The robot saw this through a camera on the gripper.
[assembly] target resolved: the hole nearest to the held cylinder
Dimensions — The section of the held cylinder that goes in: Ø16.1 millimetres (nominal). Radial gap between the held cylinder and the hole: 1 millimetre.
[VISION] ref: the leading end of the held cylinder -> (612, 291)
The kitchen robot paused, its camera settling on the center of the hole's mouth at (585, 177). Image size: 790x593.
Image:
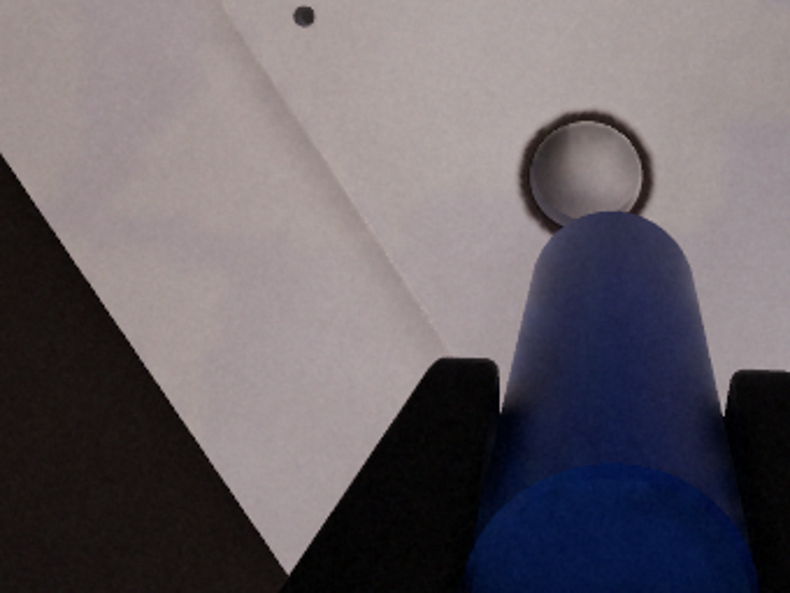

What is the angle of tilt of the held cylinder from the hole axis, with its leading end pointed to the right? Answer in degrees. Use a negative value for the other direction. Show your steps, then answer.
Leading end at (612, 291)
30 mm back along its center line: (613, 439)
If it were straight, that would be at (612, 430)
The difference has a component of 1.2 px to the right
At about 14.6 px/mm, that's 1.2 / 14.6 = 0.1 mm
Its tail end leans asin(0.1 / 30) = 0° that way
So: 0

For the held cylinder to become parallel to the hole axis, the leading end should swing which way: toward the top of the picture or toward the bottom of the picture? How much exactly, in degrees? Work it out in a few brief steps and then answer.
Leading end at (612, 291)
30 mm back along its center line: (613, 439)
If it were straight, that would be at (612, 430)
The difference has a component of 9.0 px toward the bottom of the picture
At about 14.08 px/mm, that's 9.0 / 14.08 = 0.6 mm
Its tail end leans asin(0.6 / 30) = 1° that way, so its leading end points toward the top of the picture
So: Down, 1°

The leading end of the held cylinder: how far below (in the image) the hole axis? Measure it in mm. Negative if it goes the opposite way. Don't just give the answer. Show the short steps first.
Leading end at (612, 291), hole at (585, 177)
Gap along the axis ≈ 72.0 mm
Pushed straight in, it lands at (613, 147)
Its miss has a component of 29.5 px toward the top of the picture
Scale that way ≈ 6.17 px/mm
Offset = 29.5 / 6.17 = 4.8 mm
So: -4.8

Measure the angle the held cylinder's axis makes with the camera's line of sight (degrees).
19°

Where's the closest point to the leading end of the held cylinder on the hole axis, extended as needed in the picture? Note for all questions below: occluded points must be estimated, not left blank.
(566, 340)
